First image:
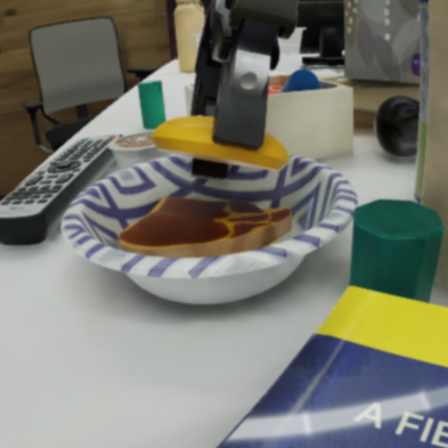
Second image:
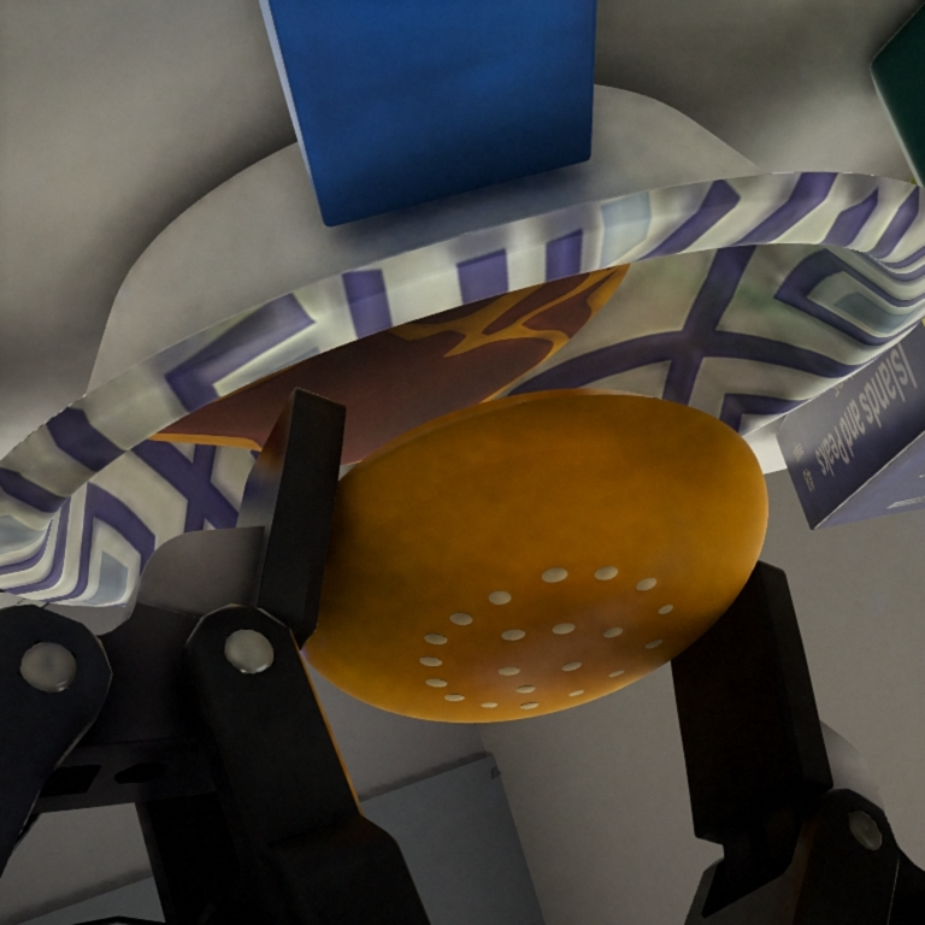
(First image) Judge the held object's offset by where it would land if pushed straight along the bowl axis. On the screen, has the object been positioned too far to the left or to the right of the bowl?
It has been positioned too far to the right.
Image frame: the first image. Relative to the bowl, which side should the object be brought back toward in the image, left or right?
Left
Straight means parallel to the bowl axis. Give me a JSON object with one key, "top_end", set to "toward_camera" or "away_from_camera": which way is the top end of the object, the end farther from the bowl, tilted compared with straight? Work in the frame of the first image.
{"top_end": "away_from_camera"}
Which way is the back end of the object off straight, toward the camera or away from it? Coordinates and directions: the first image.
Away from the camera, by 20°.
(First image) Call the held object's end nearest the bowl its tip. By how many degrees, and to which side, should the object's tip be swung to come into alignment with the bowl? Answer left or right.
16 degrees, right
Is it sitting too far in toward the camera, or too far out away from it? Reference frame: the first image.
Too far out away from it
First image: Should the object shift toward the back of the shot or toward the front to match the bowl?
Toward the front
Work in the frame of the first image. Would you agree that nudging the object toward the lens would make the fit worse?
No
